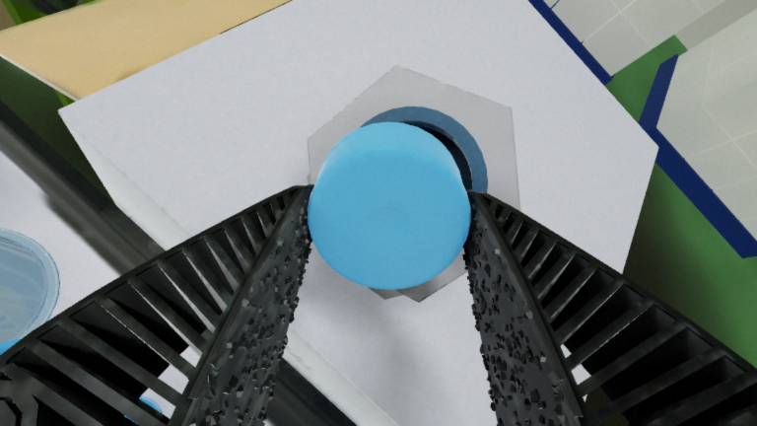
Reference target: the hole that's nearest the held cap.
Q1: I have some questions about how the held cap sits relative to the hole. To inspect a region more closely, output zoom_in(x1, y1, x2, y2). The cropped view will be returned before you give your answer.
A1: zoom_in(230, 30, 520, 320)
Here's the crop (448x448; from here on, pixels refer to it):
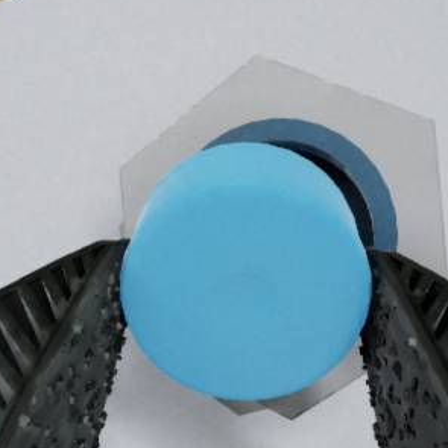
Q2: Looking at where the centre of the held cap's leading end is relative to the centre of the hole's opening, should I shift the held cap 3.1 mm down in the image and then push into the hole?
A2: No. That move goes the wrong way. Swing the held cap's tail end 11° left and 24° up in the image, pivoting on its leading end. Move the held cap 3.1 mm up in the image. Then slide it straight in.
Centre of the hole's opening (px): [273, 238]
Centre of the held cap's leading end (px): [245, 253]
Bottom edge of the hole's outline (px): [273, 335]
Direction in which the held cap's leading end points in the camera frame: [0.03, -0.46, 0.89]
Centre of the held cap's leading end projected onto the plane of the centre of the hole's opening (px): [273, 253]
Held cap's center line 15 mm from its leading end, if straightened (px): [220, 252]
